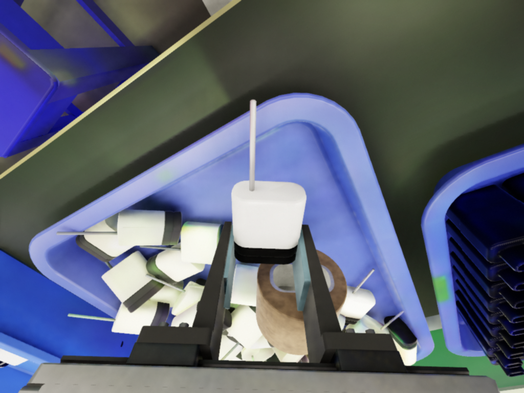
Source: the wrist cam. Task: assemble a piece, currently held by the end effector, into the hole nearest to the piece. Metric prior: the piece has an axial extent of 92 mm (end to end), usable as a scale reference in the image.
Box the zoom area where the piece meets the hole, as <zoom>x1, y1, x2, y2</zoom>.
<zoom>140, 40, 430, 330</zoom>
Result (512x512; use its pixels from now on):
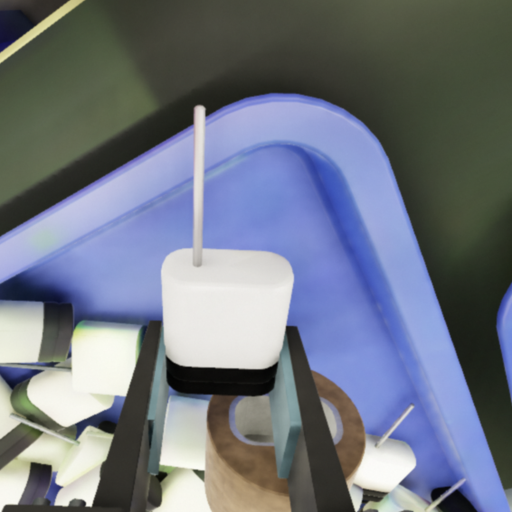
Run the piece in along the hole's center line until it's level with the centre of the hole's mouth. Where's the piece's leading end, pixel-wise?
(217, 421)
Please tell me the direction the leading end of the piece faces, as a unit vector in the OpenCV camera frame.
[-0.04, 0.82, 0.57]
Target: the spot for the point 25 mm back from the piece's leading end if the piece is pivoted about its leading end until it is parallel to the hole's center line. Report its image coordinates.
(224, 320)
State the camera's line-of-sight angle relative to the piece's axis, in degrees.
42.6
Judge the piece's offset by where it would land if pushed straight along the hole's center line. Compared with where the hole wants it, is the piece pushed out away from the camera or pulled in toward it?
Pulled in
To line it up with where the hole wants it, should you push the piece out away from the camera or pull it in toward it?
Push out
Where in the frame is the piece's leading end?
(220, 373)
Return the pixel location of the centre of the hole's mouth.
(285, 418)
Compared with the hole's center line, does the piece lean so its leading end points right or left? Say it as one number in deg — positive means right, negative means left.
0.0
